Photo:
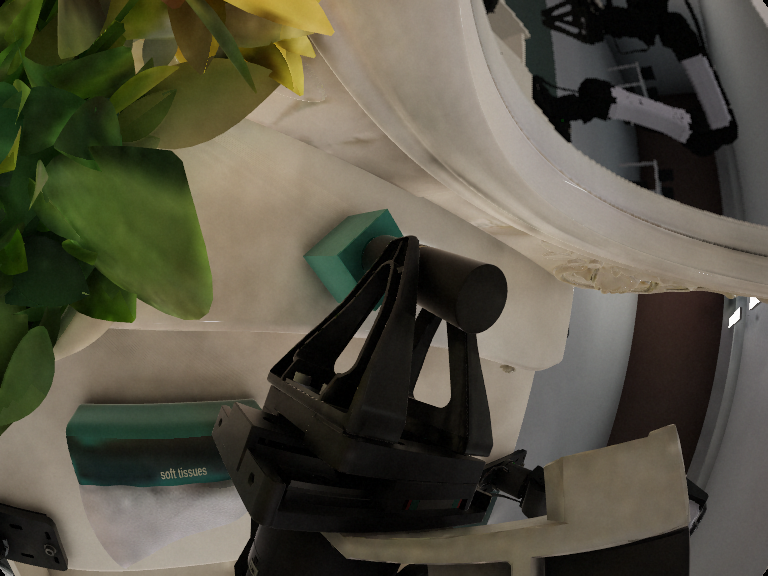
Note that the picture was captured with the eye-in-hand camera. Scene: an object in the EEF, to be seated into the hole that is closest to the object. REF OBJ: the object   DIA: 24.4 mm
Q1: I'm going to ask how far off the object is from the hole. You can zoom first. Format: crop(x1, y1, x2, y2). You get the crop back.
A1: crop(310, 140, 550, 380)
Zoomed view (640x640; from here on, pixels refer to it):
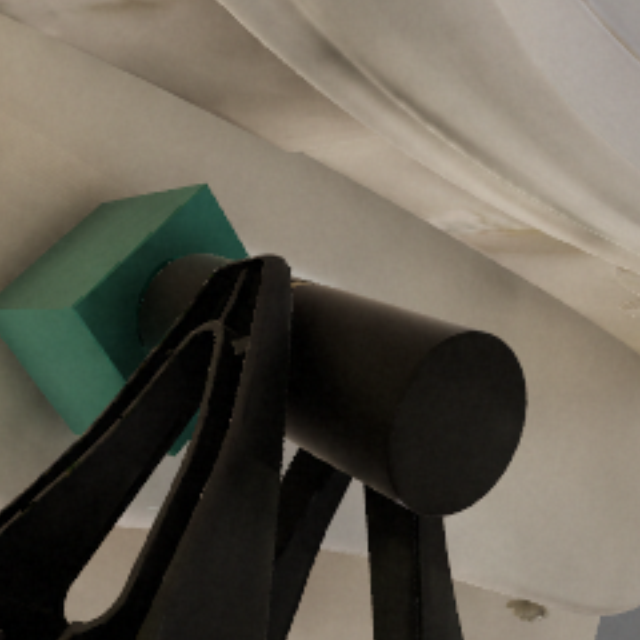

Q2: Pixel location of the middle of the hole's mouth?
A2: [188, 317]

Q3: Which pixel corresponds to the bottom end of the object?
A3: [196, 315]

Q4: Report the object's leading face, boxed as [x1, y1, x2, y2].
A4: [138, 252, 250, 376]

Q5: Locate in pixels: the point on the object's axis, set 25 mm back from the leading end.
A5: [262, 342]

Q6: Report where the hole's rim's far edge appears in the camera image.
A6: [236, 318]

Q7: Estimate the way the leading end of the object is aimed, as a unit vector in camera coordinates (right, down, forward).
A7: [-0.45, -0.26, 0.85]

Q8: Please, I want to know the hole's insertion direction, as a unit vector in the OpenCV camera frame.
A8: [-0.62, -0.07, 0.78]

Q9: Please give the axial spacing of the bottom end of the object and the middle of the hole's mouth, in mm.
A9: 4.6

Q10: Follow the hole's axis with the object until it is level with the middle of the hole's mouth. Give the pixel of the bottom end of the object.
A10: [181, 315]

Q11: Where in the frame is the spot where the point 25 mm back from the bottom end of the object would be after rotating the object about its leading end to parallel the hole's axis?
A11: [286, 316]

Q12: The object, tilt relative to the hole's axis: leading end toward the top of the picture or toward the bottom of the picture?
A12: Up

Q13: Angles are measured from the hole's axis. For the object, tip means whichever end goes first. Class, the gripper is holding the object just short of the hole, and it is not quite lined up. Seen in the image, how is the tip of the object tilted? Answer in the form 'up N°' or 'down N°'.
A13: up 11°

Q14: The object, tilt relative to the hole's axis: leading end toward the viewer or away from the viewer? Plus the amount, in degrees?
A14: 11° away

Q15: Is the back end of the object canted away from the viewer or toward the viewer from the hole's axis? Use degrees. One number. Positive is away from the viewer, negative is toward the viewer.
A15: -11

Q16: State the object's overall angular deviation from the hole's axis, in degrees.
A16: 15
